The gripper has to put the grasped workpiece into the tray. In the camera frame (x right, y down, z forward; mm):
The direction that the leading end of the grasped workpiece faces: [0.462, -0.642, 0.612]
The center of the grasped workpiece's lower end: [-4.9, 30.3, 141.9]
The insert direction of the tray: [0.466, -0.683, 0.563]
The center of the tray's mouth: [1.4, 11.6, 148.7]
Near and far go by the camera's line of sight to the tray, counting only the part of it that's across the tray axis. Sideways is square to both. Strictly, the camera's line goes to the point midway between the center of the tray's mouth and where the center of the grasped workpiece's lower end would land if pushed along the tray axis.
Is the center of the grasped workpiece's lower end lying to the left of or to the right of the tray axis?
right

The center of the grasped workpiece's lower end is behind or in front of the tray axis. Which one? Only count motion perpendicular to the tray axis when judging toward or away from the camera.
behind

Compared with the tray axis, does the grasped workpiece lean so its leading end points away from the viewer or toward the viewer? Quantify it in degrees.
3.6 deg away
